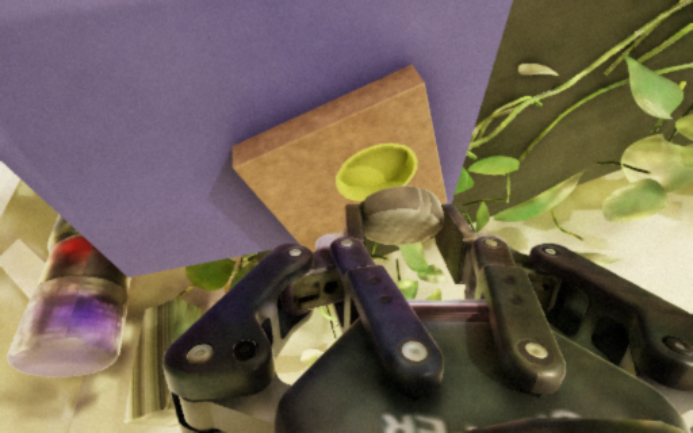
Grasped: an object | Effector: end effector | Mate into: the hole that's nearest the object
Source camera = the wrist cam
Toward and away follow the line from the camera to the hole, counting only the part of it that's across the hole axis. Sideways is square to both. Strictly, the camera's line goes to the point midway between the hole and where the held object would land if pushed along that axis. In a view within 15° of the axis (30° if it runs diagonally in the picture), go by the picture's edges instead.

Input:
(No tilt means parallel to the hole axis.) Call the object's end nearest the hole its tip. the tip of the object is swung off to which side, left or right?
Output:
right
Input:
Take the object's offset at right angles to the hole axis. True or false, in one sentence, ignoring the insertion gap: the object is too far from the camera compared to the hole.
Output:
False, it is not too far from the camera.
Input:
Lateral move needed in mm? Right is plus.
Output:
-3.8 mm
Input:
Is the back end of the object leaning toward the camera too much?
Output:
No
